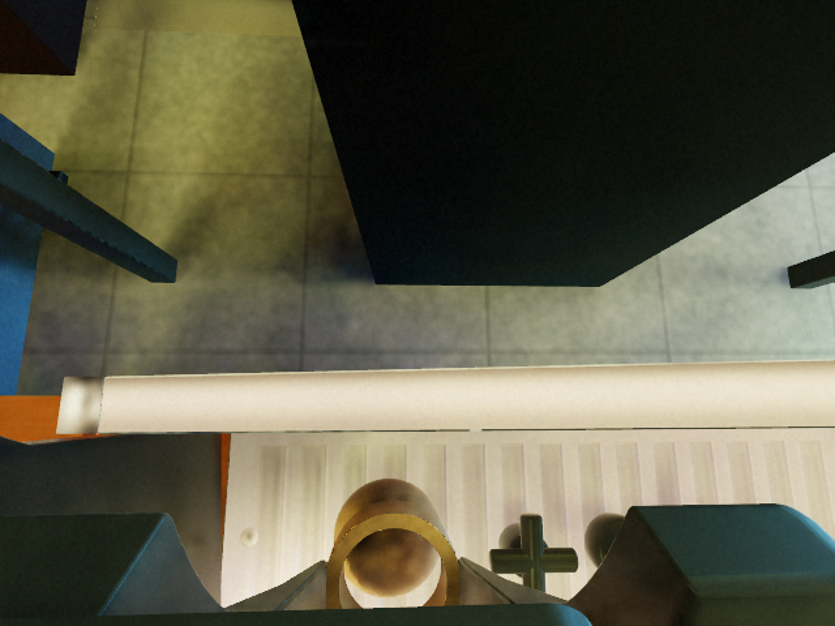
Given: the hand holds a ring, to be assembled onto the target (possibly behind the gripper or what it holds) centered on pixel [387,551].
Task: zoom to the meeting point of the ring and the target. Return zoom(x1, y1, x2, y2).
zoom(270, 426, 470, 626)
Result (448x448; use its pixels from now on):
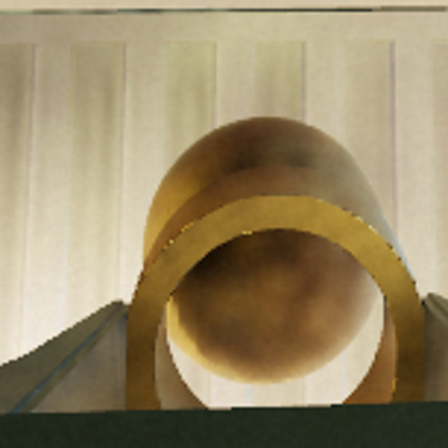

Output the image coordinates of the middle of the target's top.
(263, 280)

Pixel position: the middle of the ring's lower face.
(275, 310)

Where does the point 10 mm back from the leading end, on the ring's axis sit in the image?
(276, 339)

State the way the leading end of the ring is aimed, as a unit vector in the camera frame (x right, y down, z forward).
[-0.06, 0.14, 0.99]

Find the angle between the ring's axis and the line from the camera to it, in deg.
20

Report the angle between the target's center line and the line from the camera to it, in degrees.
16

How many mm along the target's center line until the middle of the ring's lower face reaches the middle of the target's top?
2 mm

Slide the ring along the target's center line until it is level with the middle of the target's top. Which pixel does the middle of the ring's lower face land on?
(275, 305)

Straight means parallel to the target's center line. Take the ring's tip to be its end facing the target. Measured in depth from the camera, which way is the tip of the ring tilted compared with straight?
Toward the camera

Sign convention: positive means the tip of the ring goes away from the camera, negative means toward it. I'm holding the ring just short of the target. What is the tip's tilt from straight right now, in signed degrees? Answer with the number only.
-3

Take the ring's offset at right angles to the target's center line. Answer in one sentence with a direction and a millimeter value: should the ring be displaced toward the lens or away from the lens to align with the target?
It should be displaced 3 mm toward the lens.

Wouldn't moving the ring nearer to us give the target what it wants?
Yes
